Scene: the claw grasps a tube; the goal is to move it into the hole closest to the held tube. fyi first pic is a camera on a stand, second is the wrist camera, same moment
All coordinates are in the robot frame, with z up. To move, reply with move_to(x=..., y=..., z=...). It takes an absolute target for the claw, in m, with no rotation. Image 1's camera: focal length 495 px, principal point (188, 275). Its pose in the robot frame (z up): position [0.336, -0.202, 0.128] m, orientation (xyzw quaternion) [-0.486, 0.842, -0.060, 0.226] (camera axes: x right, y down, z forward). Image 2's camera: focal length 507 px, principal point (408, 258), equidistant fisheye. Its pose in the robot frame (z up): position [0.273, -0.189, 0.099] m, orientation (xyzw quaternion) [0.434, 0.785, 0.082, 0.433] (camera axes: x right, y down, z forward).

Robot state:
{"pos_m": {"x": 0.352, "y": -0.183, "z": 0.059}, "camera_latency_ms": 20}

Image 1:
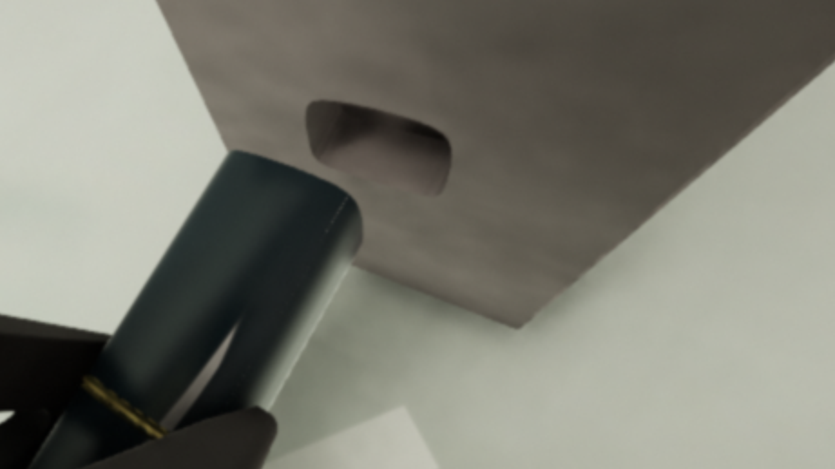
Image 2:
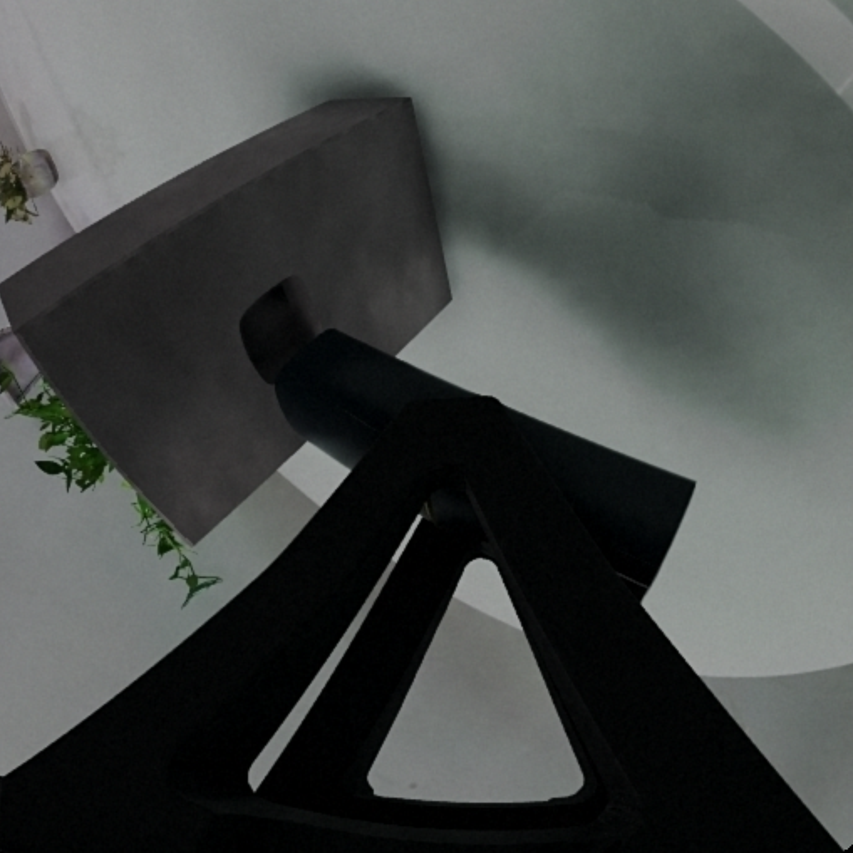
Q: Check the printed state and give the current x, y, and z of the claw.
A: {"x": 0.352, "y": -0.183, "z": 0.059}
